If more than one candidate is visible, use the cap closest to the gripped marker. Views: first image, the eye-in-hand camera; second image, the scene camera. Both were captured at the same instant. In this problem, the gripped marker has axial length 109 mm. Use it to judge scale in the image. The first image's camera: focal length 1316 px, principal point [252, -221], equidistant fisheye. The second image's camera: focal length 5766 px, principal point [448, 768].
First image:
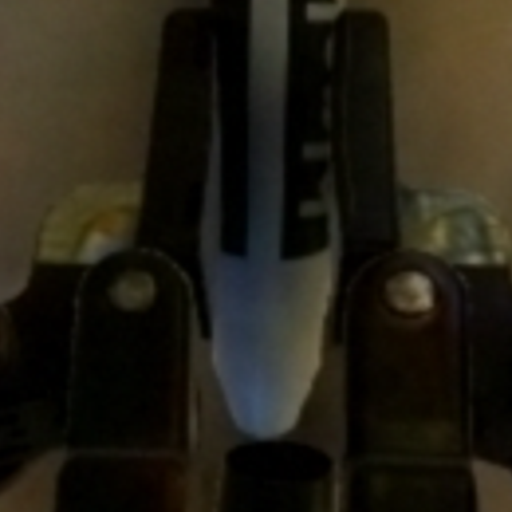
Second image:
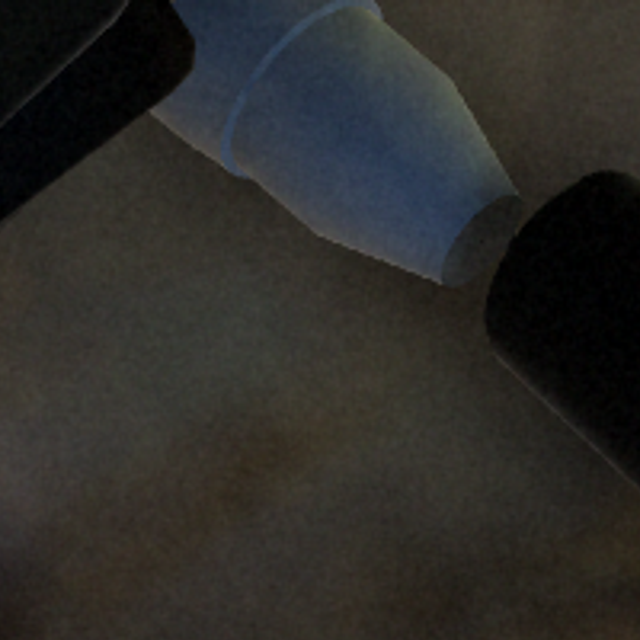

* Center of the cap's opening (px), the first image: [279, 461]
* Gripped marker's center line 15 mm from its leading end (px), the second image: [333, 113]
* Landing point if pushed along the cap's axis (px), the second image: [541, 285]
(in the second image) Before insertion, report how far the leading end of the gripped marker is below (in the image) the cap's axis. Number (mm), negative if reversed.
2.1
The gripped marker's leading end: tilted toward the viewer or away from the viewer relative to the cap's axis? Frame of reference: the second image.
Away
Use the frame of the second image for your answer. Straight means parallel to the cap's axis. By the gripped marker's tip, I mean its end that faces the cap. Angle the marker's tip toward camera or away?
toward
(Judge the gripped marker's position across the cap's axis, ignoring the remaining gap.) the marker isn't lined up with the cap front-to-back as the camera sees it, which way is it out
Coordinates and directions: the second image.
forward, toward the camera
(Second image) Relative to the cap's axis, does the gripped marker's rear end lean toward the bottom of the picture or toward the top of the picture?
Up
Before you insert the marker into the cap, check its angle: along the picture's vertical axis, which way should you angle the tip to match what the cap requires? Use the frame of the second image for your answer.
Up
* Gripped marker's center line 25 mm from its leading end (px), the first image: [269, 260]
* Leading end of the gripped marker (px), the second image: [482, 240]
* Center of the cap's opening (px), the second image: [565, 265]
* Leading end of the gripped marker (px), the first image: [264, 421]
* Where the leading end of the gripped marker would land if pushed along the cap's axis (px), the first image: [262, 459]
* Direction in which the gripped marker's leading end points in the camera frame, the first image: [-0.02, 1.00, 0.04]
